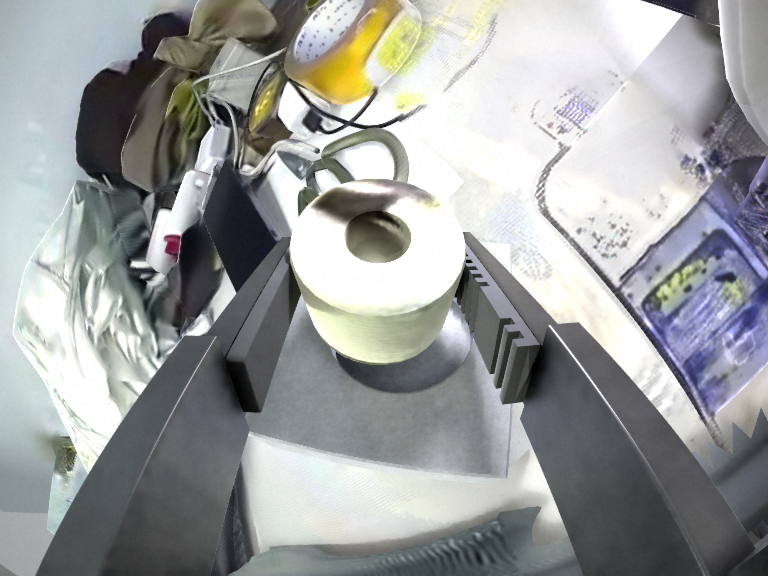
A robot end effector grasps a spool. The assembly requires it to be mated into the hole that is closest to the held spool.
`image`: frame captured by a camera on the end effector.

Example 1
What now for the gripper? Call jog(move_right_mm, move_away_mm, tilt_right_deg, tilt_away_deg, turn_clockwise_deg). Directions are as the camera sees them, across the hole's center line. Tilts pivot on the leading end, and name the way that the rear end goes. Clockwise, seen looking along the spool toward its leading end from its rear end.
jog(5.4, -5.4, -6, 4, 0)
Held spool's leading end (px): (378, 299)
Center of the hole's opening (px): (400, 321)
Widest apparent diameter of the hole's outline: 148 px
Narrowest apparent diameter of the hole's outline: 130 px
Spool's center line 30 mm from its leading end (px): (378, 235)
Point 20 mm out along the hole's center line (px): (395, 283)
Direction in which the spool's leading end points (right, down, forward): [-0.01, 0.53, 0.85]
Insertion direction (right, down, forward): [0.10, 0.57, 0.81]
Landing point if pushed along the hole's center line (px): (380, 309)
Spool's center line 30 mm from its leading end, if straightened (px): (364, 230)
